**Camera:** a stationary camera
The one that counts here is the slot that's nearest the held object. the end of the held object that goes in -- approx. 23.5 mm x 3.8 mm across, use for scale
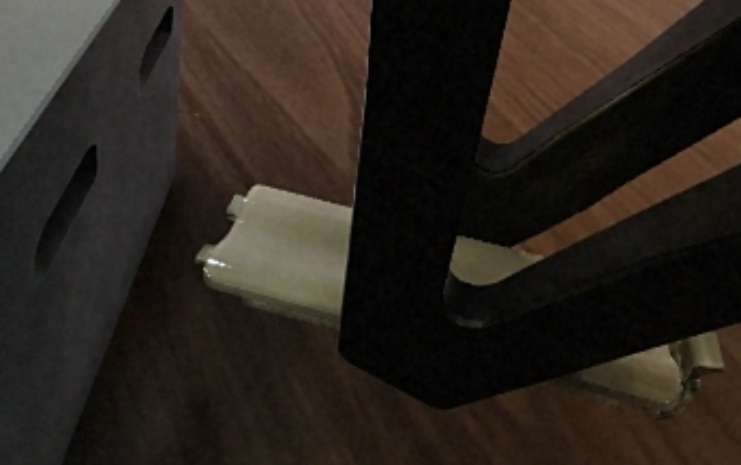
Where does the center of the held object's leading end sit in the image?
(216, 228)

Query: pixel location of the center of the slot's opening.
(69, 205)

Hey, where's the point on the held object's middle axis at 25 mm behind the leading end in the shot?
(406, 279)

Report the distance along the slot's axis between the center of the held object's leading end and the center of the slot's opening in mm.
19.1 mm

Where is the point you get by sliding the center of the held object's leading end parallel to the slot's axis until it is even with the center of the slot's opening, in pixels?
(69, 204)

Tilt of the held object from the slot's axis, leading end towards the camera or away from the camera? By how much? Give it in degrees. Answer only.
8° away

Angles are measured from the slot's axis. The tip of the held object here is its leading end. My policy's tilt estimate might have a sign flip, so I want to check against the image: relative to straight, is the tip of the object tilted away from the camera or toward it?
The tip is tilted away from the camera.

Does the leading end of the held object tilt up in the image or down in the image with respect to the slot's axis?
Up

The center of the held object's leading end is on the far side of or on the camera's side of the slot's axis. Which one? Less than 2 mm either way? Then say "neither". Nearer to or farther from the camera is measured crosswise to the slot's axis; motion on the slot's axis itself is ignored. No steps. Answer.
neither

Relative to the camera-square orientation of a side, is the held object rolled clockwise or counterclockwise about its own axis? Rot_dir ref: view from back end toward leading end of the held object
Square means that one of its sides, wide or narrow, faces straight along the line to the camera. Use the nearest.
Counterclockwise
